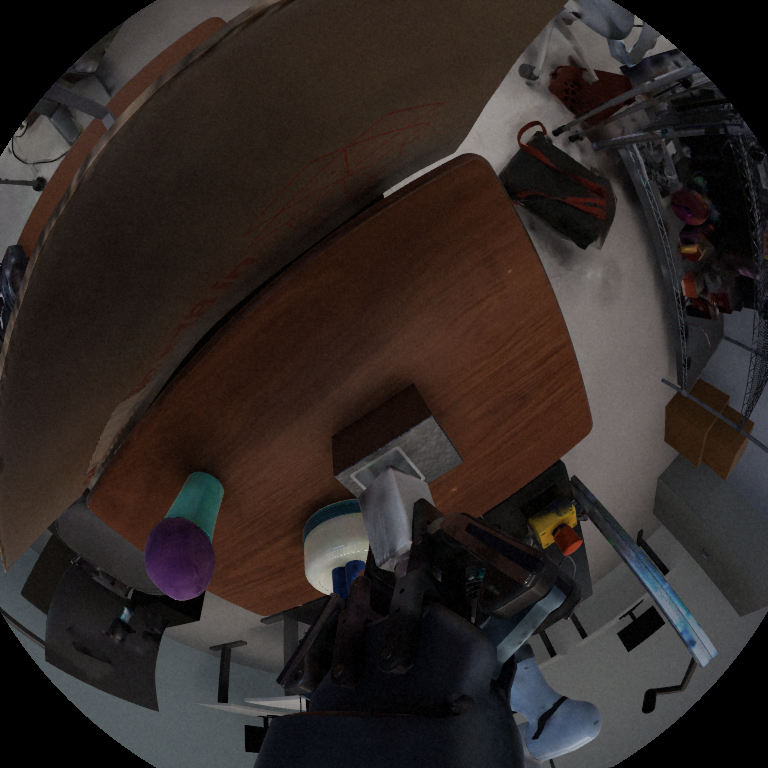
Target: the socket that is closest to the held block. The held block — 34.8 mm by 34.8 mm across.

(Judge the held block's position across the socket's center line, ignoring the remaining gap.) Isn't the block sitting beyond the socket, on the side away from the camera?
No
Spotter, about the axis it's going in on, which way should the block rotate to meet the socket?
Clockwise
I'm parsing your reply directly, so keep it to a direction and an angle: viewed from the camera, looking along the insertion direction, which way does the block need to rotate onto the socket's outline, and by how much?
clockwise 19°
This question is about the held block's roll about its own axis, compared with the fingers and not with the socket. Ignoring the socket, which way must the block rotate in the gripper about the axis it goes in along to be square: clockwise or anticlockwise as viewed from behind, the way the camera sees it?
clockwise
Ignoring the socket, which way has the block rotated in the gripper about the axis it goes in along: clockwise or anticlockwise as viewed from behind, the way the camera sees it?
anticlockwise
